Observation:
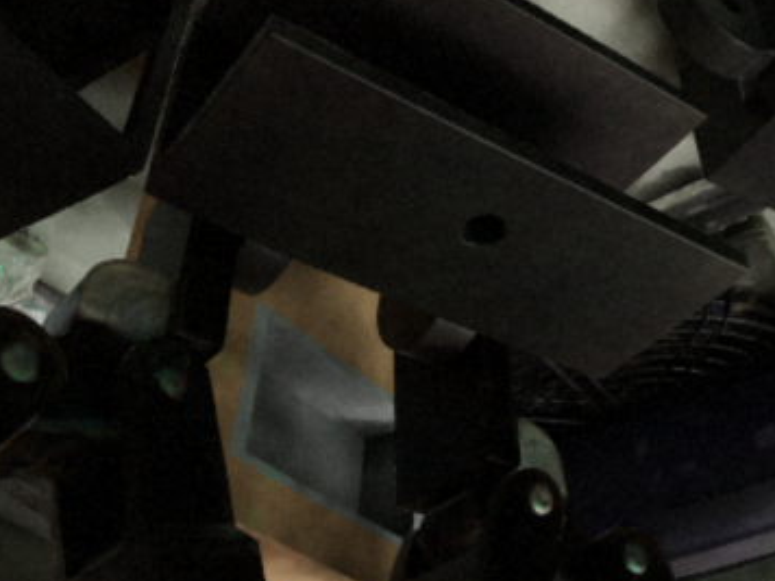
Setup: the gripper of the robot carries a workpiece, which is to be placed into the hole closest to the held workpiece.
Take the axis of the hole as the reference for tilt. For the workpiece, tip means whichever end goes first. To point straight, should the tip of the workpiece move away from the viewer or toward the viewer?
toward

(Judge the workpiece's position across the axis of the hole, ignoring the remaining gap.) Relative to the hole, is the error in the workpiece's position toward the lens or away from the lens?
Toward the lens

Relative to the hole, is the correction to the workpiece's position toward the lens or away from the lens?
Away from the lens

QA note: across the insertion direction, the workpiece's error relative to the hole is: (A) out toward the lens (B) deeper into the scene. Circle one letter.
A

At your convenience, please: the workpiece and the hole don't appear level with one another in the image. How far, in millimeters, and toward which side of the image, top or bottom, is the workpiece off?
Toward the top, 24.9 mm

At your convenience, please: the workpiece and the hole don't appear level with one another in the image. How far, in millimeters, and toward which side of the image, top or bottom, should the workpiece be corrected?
Toward the bottom, 24.9 mm

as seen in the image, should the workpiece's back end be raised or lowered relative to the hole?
it should be lowered.

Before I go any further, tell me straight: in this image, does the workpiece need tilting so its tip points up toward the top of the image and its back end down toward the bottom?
Yes

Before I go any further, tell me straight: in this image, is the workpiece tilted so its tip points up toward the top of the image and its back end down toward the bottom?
No
